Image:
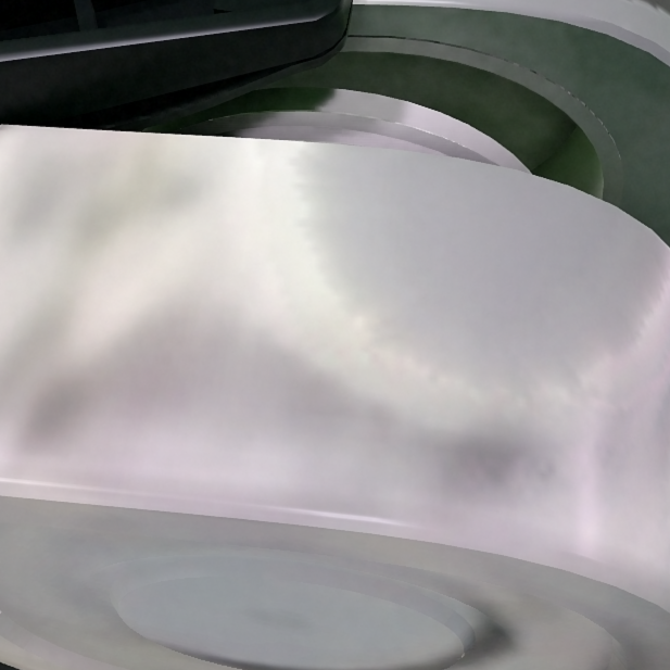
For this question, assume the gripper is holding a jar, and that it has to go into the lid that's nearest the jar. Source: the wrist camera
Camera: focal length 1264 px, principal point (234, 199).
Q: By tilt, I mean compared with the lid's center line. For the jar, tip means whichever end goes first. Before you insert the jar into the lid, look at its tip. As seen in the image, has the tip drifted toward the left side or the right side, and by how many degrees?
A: The right side, 3 degrees

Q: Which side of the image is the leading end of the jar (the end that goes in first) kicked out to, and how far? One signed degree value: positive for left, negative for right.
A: -3°

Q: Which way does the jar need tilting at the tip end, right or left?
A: Left

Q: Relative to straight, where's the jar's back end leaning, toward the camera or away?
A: It's leaning toward the camera.

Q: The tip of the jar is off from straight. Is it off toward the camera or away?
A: away

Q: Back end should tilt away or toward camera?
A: away

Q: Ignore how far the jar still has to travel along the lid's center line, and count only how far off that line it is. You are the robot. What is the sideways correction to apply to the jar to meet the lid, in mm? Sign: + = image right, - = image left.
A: +2.9 mm

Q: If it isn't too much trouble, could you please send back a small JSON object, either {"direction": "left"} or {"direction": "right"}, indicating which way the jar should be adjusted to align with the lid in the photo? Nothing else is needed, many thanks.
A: {"direction": "right"}
